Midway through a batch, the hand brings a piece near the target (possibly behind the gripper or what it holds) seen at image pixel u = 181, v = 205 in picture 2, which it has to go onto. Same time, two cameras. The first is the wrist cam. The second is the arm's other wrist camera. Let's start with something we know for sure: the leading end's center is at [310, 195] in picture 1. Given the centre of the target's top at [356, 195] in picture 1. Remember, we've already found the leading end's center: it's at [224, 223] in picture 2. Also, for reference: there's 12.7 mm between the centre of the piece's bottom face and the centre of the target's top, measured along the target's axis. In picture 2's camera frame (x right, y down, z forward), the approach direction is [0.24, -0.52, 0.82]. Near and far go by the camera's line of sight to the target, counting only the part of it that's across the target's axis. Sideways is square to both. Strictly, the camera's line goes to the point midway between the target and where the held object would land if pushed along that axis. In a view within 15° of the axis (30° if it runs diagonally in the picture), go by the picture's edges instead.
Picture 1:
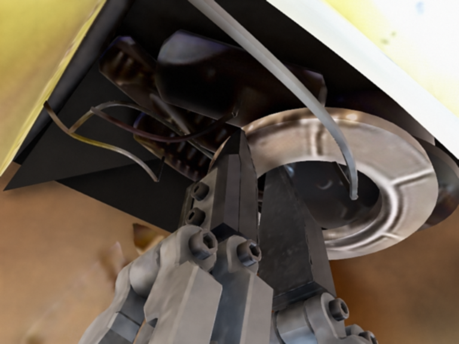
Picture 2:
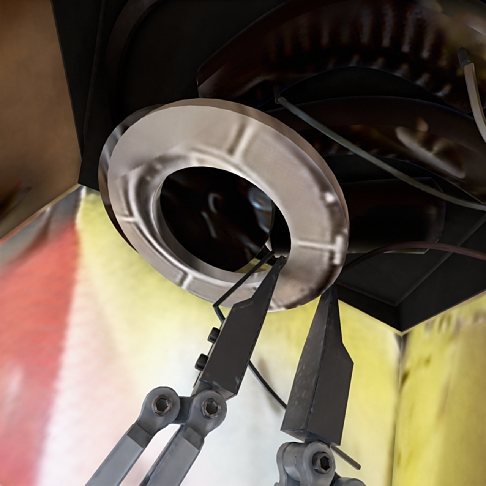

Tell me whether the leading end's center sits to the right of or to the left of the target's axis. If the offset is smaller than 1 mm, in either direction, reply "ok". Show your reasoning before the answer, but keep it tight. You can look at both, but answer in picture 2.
Leading end at [224, 223], target at [181, 205]
Gap along the axis ≈ 12.7 mm
Pushed straight on, it lands at [232, 210]
Its miss has a component of 43.2 px to the right
Scale that way ≈ 2.14 px/mm
Offset = 43.2 / 2.14 = 20.2 mm
Final answer: Right
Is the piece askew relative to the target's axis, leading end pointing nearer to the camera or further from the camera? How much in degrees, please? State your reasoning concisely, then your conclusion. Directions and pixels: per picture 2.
Leading end at [224, 223]
10 mm back along its center line: [215, 238]
If it were straight, that would be at [217, 234]
The difference has a component of 3.7 px further from the camera
At about 1.98 px/mm, that's 3.7 / 1.98 = 1.9 mm
Its rear end leans asin(1.9 / 10) = 11° that way, so its leading end points nearer to the camera
Final answer: Nearer, 11°
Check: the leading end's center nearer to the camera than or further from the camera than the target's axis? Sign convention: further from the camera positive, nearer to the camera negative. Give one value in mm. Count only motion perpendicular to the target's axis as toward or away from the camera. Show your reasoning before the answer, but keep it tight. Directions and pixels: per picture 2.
Picture 2: leading end at [224, 223], target at [181, 205]
Picture 1: leading end at [310, 195], target at [356, 195]
Let g be the gap along the axis, d the offset away from picture 2's camera, and s the offset to the right in picture 2
s ≈ 20.2 mm
In picture 2 it looks -6.7 mm out along the axis: 0.58 g + 0.81 d - 0.09 s = -6.7
In picture 1 it looks 2.2 mm out along the axis: 0.82 g - 0.18 d - 0.54 s = 2.2
Solving: g = 12.7 mm, d = -15.1 mm
Final answer: -15.1
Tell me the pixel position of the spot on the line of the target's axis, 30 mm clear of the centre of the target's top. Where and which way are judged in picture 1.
[352, 248]
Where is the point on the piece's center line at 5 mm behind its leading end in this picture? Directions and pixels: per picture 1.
[310, 203]
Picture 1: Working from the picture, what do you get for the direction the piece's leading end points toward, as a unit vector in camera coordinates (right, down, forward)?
[0.15, -0.72, 0.67]
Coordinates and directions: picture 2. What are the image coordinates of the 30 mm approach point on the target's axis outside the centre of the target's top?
[152, 237]
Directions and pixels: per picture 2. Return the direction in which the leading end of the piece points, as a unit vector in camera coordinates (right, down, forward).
[0.32, -0.65, 0.69]
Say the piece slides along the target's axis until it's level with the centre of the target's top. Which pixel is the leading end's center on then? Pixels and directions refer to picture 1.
[314, 175]
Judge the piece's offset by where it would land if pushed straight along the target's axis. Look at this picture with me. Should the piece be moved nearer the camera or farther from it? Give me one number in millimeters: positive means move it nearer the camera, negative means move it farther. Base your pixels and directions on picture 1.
-12.9 mm
